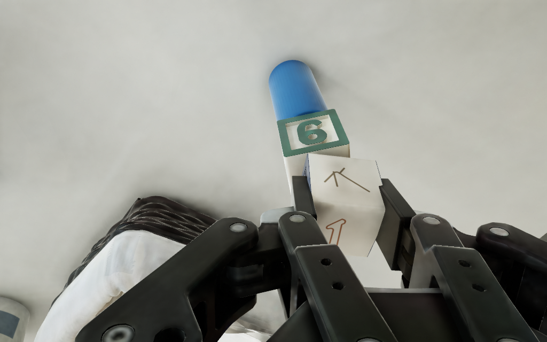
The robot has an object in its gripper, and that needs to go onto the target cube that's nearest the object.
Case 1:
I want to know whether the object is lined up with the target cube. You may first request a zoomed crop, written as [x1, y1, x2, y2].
[240, 110, 410, 280]
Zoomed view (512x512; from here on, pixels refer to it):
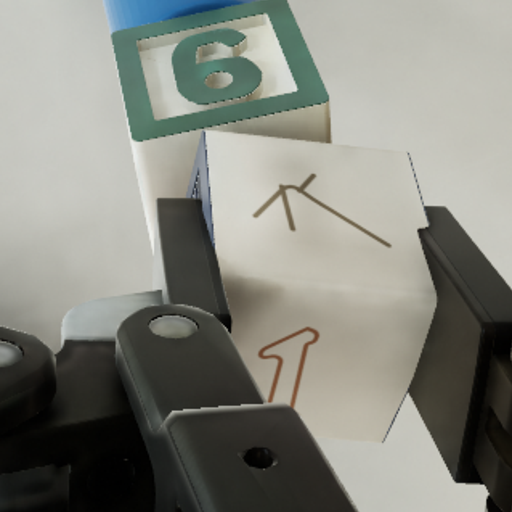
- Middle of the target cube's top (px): [241, 198]
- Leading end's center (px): [281, 214]
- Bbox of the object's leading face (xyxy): [165, 125, 408, 292]
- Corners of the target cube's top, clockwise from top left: [131, 142], [332, 101], [339, 248], [159, 285]
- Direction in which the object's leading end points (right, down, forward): [0.00, -0.65, 0.76]
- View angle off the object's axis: 43°
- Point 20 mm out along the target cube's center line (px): [270, 291]
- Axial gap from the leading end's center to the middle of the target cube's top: 4 mm
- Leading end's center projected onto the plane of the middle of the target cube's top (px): [276, 198]
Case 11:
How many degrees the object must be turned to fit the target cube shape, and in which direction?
18° counterclockwise
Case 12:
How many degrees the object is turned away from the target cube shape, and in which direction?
18° clockwise
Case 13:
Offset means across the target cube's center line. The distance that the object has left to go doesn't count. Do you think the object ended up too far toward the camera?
No
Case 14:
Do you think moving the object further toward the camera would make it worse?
No
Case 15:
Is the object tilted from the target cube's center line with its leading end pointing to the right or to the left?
Right
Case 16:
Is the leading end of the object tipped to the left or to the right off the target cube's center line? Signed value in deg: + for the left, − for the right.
-6
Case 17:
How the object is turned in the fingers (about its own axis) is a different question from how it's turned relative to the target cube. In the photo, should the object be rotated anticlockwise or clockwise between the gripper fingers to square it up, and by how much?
It should be rotated 6° anticlockwise between the fingers.
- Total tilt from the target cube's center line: 6°
